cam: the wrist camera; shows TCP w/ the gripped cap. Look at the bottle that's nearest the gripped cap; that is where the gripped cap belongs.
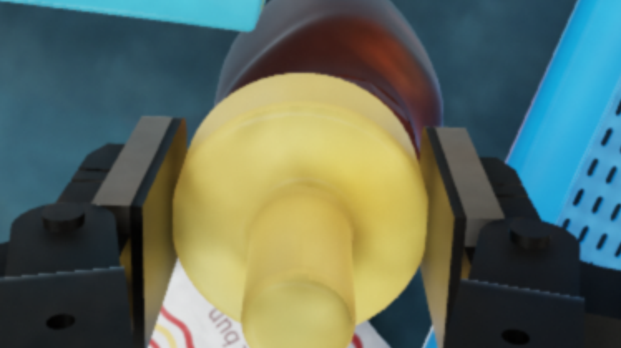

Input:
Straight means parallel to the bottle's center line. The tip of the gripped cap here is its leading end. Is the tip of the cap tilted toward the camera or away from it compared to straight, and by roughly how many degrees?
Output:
Toward the camera, 6°
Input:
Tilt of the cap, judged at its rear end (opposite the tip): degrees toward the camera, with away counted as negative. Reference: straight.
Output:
-6°
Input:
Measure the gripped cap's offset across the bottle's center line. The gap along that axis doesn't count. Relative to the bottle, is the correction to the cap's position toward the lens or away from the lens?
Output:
Away from the lens
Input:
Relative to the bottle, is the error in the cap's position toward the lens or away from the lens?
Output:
Toward the lens
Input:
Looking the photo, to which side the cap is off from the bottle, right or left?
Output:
Left
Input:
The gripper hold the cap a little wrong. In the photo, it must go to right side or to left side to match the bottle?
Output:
Right side
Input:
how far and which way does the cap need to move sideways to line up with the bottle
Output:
6.2 mm right
